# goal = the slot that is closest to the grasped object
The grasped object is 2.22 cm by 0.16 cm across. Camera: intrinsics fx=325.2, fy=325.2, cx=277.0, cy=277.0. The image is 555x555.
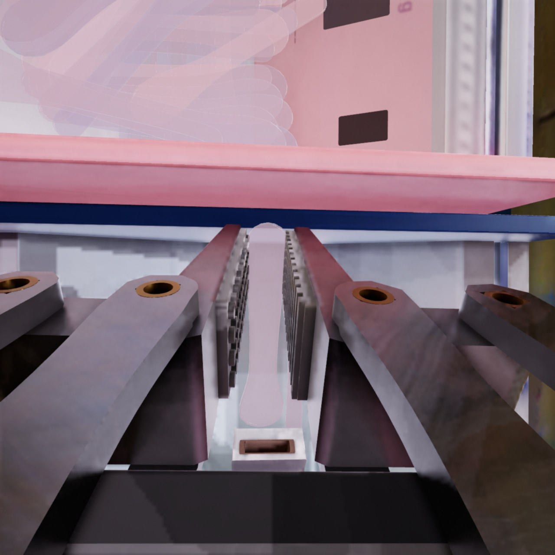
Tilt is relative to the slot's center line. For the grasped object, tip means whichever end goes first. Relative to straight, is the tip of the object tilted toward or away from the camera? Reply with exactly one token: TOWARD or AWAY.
AWAY

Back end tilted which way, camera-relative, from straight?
Toward the camera.

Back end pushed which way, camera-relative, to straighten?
Away from the camera.

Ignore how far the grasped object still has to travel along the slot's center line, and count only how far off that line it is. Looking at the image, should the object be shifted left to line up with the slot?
No

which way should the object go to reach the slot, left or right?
right

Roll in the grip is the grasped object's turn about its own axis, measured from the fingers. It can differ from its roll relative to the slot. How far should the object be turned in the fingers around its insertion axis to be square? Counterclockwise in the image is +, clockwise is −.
-4°

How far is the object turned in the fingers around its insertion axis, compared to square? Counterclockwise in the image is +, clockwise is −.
4°

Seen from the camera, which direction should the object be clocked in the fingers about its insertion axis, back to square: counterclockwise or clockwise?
clockwise

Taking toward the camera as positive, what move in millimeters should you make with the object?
-7.6 mm
